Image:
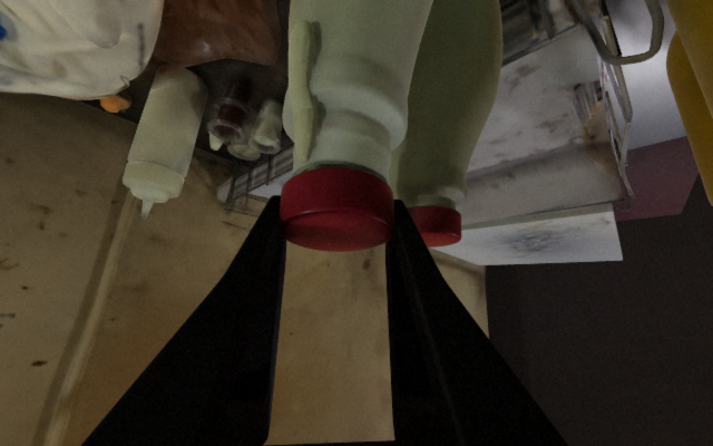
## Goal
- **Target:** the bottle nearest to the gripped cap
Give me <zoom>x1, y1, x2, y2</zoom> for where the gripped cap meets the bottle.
<zoom>270, 120, 430, 280</zoom>
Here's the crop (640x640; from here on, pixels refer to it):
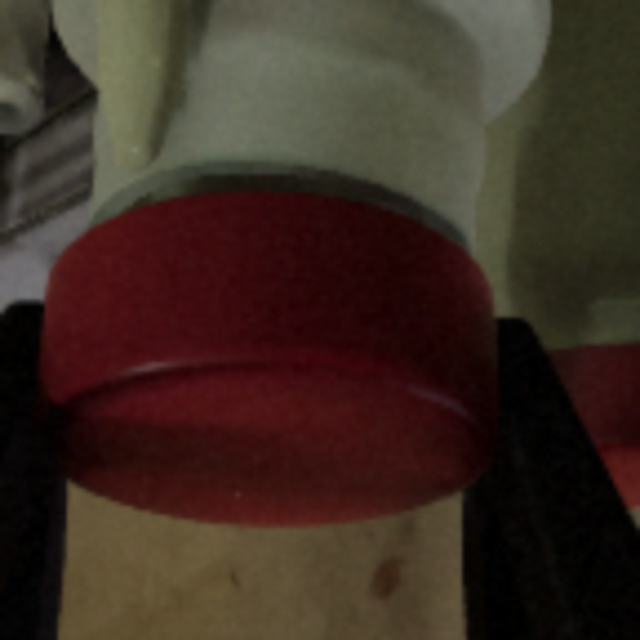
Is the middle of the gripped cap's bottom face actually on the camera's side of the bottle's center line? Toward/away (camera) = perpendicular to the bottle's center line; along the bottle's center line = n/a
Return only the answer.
No
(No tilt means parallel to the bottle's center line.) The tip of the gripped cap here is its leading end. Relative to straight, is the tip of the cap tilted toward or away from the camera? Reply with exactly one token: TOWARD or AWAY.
AWAY
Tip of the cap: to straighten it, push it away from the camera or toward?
Toward
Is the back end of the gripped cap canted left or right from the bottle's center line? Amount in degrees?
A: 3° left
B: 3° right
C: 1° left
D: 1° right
B
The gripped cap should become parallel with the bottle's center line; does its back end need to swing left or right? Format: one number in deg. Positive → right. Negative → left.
-3
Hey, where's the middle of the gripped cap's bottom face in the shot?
(272, 316)
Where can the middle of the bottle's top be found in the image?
(274, 258)
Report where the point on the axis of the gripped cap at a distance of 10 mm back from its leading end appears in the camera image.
(270, 423)
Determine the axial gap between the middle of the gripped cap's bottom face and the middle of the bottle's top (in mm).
5
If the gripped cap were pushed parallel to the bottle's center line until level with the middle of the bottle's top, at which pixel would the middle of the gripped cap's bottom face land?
(277, 267)
